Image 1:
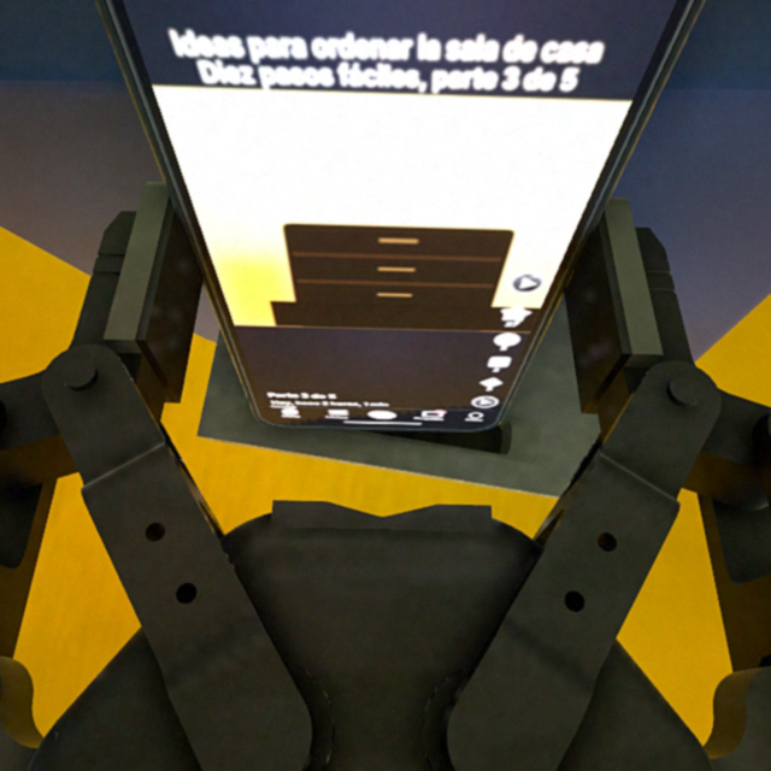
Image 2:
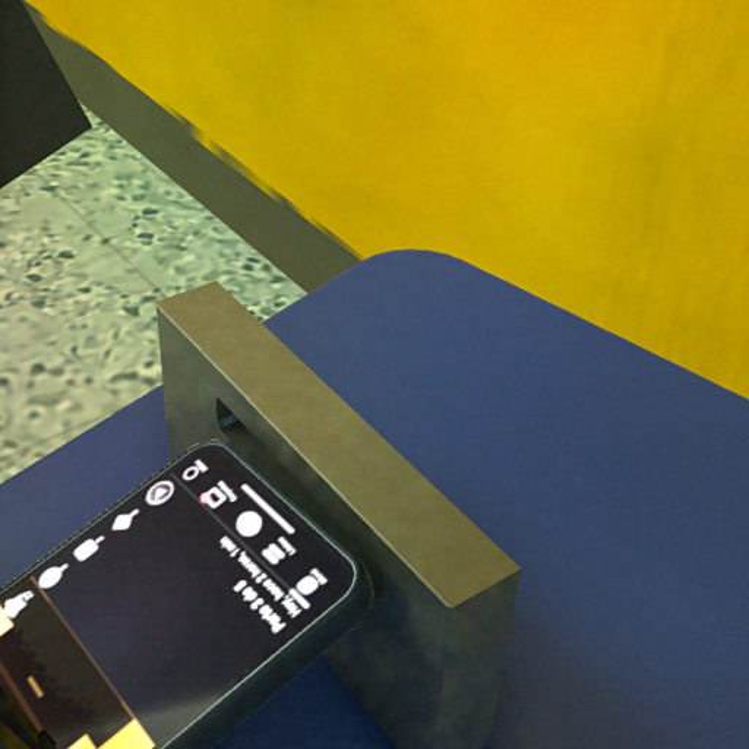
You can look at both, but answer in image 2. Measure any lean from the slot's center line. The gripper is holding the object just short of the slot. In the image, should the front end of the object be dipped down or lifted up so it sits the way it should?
down
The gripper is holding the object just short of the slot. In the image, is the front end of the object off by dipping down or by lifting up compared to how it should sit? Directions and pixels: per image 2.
up
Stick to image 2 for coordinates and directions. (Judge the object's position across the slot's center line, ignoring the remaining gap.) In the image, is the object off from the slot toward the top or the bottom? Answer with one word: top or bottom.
bottom
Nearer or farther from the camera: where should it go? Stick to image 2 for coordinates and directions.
farther
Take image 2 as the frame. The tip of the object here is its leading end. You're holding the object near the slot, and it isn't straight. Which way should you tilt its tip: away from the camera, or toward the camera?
away
